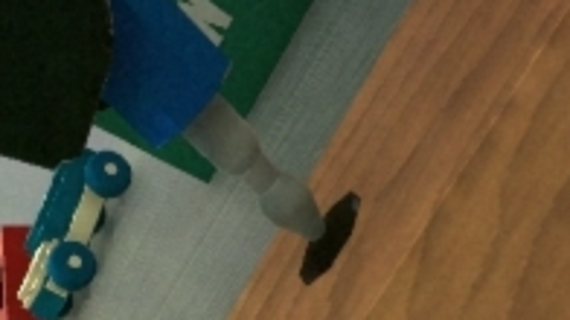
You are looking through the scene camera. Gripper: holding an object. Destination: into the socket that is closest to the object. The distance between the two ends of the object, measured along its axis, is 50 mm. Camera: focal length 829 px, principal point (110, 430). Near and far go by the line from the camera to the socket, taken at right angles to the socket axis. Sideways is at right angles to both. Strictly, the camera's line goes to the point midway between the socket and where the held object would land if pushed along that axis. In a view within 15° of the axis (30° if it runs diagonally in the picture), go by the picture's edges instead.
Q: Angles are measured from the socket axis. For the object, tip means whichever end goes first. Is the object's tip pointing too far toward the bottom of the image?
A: Yes

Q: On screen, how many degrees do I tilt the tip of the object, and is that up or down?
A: 15°, up

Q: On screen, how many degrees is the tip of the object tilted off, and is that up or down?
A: 15°, down

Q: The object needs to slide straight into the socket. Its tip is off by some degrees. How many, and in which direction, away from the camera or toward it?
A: 7 degrees, away from the camera.

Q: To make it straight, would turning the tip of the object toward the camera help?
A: Yes

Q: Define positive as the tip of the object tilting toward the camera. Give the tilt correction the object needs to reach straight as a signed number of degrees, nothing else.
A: 7
